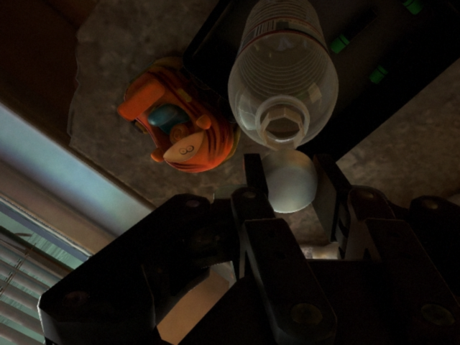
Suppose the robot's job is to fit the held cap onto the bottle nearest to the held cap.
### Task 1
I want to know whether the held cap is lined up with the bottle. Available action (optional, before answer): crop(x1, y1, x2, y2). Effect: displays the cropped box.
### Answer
crop(240, 80, 360, 200)
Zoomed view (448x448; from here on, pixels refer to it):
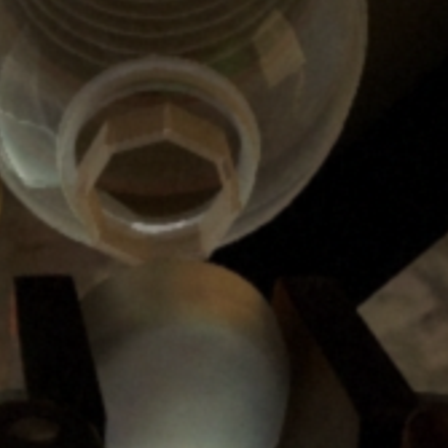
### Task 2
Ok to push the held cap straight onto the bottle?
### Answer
No. Swing the held cap's tail end 8° left and 3° away from the camera, pivoting on its leading end. Move the held cap 5 mm towards the camera. Then push it straight on.
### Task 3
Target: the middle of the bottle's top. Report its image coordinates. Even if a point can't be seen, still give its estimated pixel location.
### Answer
(157, 203)
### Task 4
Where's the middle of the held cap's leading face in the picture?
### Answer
(166, 358)
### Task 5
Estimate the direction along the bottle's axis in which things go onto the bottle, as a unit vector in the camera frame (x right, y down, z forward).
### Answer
[0.11, -0.57, 0.81]
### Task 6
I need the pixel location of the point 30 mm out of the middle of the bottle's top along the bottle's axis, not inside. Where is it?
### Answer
(158, 333)
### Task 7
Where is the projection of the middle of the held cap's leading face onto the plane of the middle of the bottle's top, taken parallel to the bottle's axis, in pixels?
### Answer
(164, 238)
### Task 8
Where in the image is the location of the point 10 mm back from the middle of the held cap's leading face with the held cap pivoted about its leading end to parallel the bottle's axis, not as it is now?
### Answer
(167, 410)
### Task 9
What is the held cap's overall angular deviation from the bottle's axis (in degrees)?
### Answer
8
